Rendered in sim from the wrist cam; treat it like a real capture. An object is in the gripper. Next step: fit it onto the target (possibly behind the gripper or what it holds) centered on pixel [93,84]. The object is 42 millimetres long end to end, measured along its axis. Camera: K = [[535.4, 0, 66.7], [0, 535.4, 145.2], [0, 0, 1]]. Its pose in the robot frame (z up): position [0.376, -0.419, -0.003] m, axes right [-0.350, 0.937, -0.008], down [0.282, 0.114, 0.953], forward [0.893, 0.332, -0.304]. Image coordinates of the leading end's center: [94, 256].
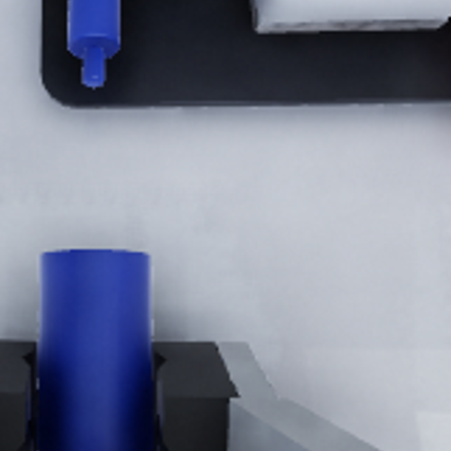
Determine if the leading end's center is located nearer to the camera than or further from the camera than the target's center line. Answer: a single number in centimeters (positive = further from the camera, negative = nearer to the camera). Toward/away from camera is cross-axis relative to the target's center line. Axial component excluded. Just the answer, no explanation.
-0.86
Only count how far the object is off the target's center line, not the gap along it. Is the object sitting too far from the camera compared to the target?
No
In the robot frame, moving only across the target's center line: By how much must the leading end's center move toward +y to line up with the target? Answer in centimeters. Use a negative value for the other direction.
0.34
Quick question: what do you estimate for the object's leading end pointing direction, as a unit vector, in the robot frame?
[0.00, 0.01, -1.00]
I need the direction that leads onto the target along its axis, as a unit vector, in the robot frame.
[0.00, 0.00, -1.00]
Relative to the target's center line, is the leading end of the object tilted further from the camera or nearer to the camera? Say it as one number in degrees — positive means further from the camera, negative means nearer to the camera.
0
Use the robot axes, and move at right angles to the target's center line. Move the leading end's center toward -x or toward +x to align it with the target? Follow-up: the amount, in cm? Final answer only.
0.79 cm +x
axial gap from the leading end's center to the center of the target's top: 3.55 cm
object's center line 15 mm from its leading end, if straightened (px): [95, 351]
